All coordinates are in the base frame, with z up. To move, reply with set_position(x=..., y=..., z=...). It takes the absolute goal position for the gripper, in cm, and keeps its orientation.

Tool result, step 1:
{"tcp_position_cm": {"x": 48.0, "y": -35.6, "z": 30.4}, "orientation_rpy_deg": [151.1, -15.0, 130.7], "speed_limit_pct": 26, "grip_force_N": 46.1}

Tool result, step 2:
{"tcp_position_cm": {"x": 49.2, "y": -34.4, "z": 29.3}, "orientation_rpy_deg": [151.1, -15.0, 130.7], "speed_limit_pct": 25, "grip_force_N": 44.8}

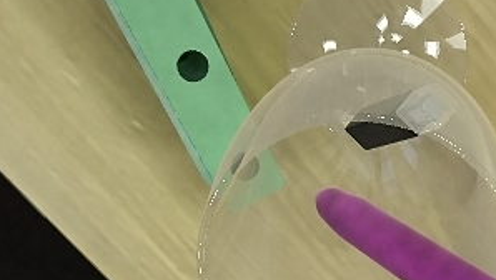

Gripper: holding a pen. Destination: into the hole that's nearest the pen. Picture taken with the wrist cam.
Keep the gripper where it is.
set_position(x=49.2, y=-34.4, z=29.3)
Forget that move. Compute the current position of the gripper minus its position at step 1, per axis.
{"x": 1.2, "y": 1.2, "z": -1.1}
